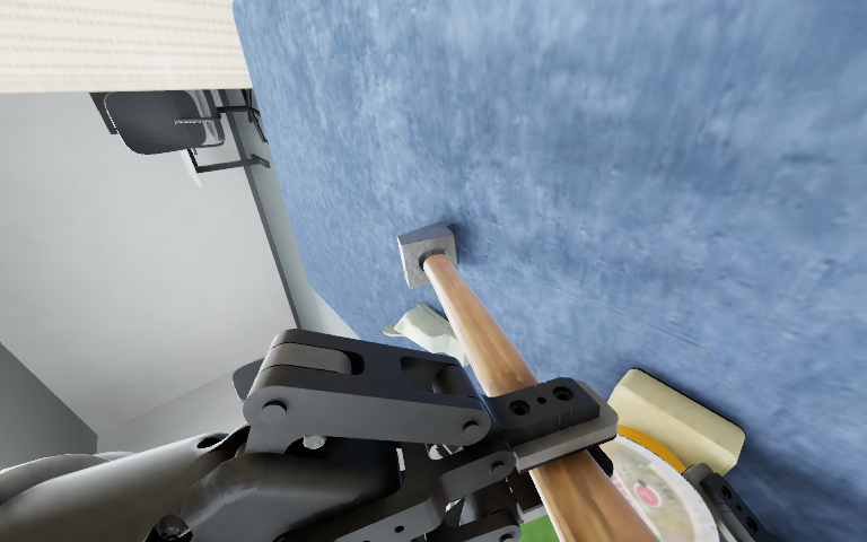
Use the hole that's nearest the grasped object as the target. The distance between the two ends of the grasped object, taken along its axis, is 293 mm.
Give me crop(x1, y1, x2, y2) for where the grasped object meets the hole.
crop(380, 230, 500, 350)
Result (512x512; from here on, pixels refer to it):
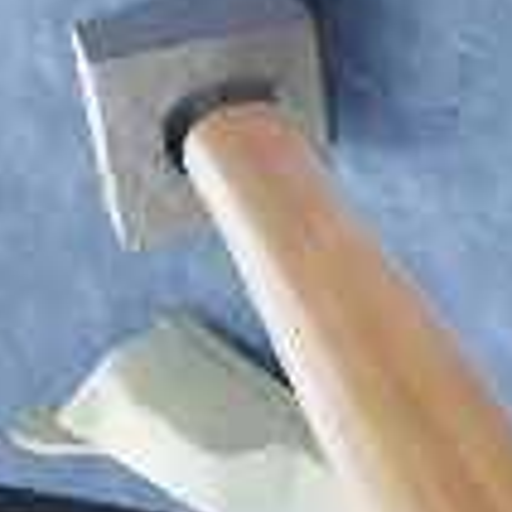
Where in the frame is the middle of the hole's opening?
(228, 129)
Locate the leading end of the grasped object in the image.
(240, 144)
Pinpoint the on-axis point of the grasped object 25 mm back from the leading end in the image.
(262, 182)
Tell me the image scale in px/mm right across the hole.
4.1
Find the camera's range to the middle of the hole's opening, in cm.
31.4 cm
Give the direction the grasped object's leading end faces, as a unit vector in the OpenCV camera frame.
[-0.18, -0.34, 0.92]
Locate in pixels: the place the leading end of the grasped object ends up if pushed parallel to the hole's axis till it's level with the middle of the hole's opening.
(223, 121)
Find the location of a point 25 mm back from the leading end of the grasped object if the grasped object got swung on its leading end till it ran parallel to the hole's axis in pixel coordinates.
(267, 184)
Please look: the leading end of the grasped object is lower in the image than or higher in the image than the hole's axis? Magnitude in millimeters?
2 mm higher
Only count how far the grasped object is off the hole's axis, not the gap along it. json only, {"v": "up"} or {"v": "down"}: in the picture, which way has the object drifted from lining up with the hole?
{"v": "up"}
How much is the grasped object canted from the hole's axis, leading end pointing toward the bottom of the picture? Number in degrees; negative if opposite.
+1
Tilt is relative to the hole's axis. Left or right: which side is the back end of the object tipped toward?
Left
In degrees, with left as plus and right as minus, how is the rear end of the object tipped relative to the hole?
+2°
